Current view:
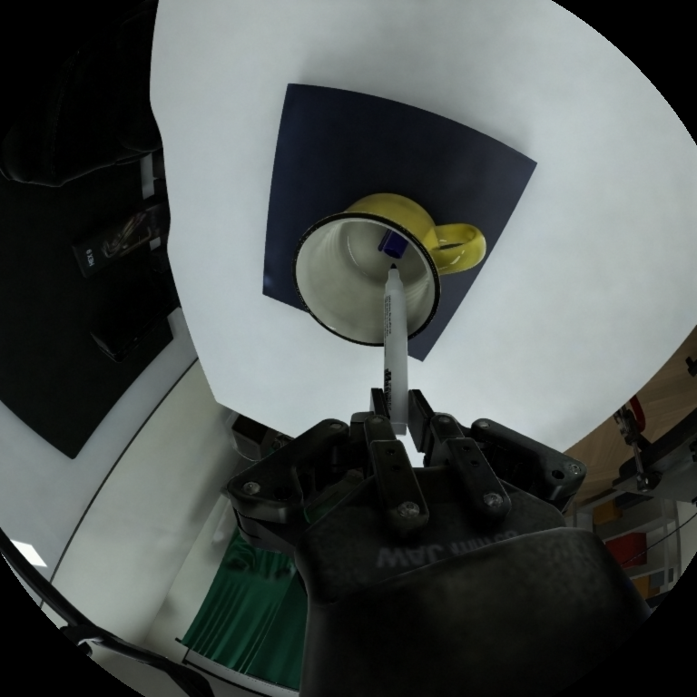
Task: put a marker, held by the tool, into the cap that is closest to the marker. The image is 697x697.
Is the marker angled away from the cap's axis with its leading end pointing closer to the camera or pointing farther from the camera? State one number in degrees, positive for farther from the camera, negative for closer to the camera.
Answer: 22
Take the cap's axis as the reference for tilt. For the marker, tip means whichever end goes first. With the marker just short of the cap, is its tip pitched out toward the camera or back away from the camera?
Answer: Back away from the camera
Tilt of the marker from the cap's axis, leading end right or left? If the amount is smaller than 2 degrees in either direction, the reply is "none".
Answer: left
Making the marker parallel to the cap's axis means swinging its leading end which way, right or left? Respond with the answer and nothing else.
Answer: right
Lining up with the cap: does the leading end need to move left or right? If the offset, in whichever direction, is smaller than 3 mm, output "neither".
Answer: left
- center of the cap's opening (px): (392, 253)
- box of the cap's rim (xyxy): [384, 248, 400, 258]
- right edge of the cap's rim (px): (400, 257)
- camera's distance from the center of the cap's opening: 20.9 cm
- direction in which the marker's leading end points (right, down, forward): [0.05, -0.93, 0.37]
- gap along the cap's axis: 5.6 mm
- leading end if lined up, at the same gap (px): (389, 259)
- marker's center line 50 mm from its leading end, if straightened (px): (364, 323)
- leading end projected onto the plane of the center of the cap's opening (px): (396, 257)
